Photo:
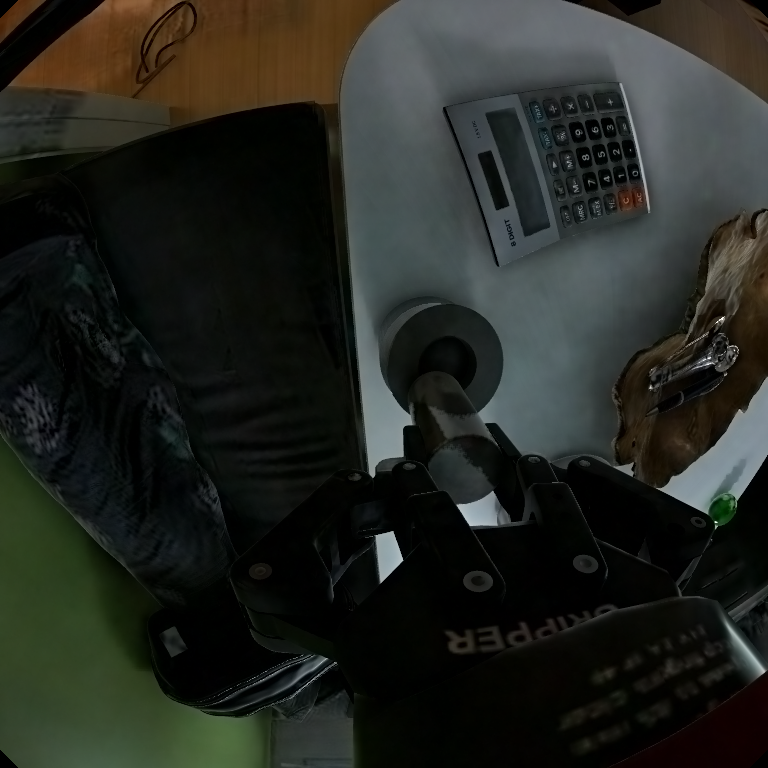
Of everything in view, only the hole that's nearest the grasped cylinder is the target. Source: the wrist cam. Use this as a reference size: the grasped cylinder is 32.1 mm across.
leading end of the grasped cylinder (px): (435, 397)
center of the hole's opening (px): (448, 366)
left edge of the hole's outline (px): (418, 367)
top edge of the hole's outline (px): (449, 335)
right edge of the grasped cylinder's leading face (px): (461, 397)
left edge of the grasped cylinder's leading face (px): (407, 397)
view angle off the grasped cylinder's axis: 22 deg
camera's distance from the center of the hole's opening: 21.7 cm
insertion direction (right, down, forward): [-0.14, -0.23, 0.96]
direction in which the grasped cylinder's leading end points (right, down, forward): [-0.01, -0.32, 0.95]
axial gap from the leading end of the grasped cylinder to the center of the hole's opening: 5 mm
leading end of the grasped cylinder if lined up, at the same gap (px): (451, 368)
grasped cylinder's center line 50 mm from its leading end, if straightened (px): (464, 425)
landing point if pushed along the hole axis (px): (432, 394)
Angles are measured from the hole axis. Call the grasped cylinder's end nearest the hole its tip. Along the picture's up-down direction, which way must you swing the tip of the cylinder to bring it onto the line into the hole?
Downward
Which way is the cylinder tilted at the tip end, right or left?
Right
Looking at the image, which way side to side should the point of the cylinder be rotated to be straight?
Left
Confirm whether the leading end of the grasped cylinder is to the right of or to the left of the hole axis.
left
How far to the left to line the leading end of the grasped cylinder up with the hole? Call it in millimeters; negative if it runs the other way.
-9
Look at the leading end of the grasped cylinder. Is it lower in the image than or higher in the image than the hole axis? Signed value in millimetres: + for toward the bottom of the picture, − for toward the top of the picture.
+17
